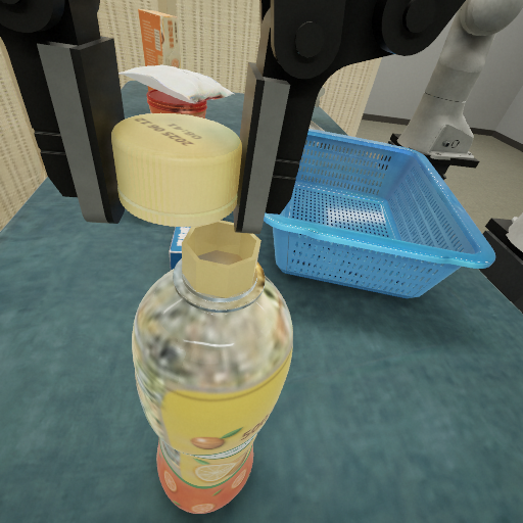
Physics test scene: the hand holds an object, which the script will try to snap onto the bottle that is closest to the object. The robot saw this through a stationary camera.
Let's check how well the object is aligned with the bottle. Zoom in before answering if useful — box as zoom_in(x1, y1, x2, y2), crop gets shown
zoom_in(50, 60, 320, 330)
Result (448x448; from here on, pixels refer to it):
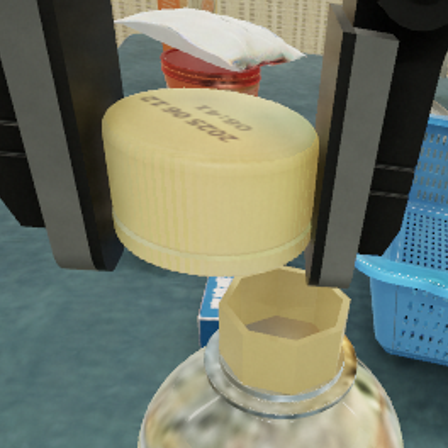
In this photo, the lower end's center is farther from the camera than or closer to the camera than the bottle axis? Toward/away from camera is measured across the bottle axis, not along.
closer
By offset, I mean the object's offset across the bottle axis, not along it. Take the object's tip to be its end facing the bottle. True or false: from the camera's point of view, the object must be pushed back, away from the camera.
True
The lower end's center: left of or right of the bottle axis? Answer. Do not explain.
left
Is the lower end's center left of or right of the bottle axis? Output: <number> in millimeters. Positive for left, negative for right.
12.4
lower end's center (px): (217, 224)
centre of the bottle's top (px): (286, 301)
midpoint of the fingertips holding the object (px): (217, 216)
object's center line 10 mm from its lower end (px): (216, 164)
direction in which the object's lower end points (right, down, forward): [-0.15, 0.75, 0.64]
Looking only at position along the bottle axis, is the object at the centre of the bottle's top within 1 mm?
no
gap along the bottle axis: 17.0 mm
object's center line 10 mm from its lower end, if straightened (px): (215, 164)
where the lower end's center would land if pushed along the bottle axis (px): (220, 305)
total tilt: 1°
